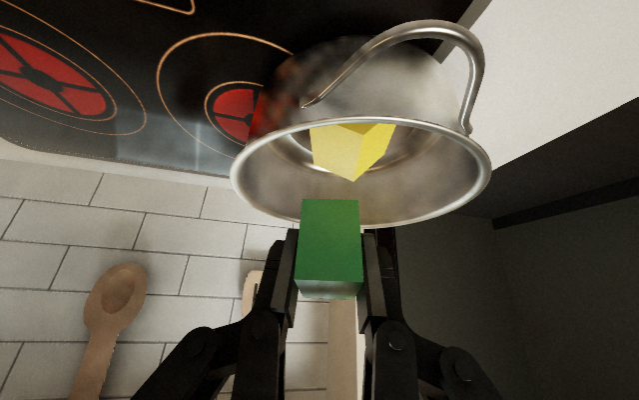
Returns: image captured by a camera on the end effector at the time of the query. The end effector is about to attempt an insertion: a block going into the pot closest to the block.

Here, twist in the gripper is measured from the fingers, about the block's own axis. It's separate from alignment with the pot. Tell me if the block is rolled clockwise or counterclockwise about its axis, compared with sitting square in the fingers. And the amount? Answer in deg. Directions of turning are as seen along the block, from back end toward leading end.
Counterclockwise, 2 deg
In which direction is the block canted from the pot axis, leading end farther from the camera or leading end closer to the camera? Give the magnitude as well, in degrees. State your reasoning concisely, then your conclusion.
If it were straight, the block would be seen about 73° from end-on
It's seen about 61° from end-on
Its back end leans 73 - 61 = 12° closer to the camera, so its leading end points farther from the camera
Answer: Farther, 12 deg
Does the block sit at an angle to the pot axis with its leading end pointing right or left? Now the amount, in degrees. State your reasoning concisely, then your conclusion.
Leading end at (330, 218)
30 mm back along its center line: (328, 275)
If it were straight, that would be at (328, 277)
The difference has a component of 0.9 px right
At about 2.09 px/mm, that's 0.9 / 2.09 = 0.4 mm
Its back end leans asin(0.4 / 30) = 1° that way, so its leading end points left
Answer: Left, 1 deg
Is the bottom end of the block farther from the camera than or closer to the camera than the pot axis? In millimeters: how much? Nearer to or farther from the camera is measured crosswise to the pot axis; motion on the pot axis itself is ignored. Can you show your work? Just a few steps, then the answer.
Leading end at (330, 218), pot at (350, 199)
Gap along the axis ≈ 9.3 mm
Pushed straight in, it lands at (330, 202)
Its miss has a component of 3.1 px farther from the camera
Scale that way ≈ 0.68 px/mm
Offset = 3.1 / 0.68 = 4.6 mm
Answer: Farther, 4.6 mm
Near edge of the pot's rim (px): (359, 124)
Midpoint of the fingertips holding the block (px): (329, 253)
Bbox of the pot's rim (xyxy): [237, 124, 483, 228]
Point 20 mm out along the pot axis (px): (350, 236)
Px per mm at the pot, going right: 1.9
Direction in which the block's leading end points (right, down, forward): [0.05, -0.83, 0.55]
